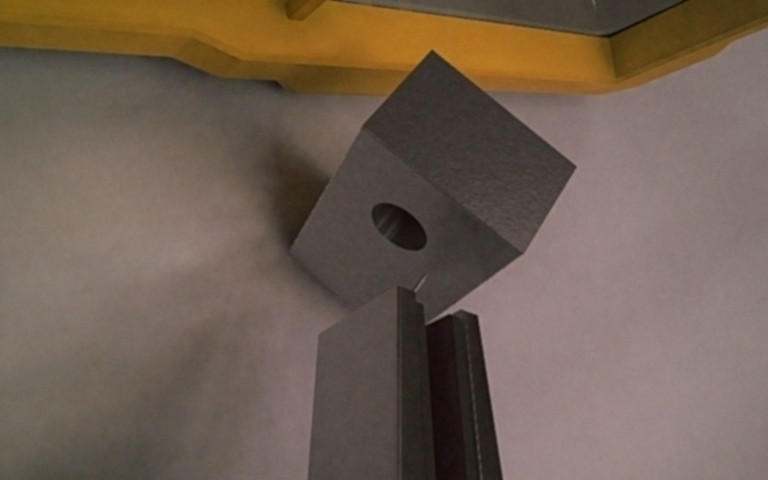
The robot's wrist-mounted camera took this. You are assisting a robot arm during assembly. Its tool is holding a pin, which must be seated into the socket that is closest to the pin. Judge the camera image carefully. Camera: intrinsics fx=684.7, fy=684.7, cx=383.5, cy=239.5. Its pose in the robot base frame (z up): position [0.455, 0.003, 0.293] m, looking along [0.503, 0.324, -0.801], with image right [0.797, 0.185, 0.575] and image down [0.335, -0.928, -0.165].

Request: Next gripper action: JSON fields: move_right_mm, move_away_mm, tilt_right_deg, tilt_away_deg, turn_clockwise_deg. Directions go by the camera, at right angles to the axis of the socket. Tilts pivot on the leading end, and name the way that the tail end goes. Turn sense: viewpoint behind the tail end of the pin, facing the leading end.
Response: {"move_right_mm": -9.9, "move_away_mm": -5.9, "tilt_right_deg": 1, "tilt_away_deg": -4, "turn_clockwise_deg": 0}

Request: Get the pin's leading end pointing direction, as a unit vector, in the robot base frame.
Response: [0.43, 0.90, 0.07]

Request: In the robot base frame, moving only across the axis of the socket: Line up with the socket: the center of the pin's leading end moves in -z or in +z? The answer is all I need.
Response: +z

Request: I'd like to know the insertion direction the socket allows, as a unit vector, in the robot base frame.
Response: [0.45, 0.89, 0.00]
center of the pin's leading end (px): [428, 271]
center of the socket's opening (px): [398, 227]
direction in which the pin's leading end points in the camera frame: [0.55, -0.70, 0.45]
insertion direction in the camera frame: [0.52, -0.68, 0.52]
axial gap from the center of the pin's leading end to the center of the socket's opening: 0.4 mm
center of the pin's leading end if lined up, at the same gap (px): [397, 228]
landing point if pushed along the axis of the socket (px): [429, 269]
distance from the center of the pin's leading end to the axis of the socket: 11.6 mm
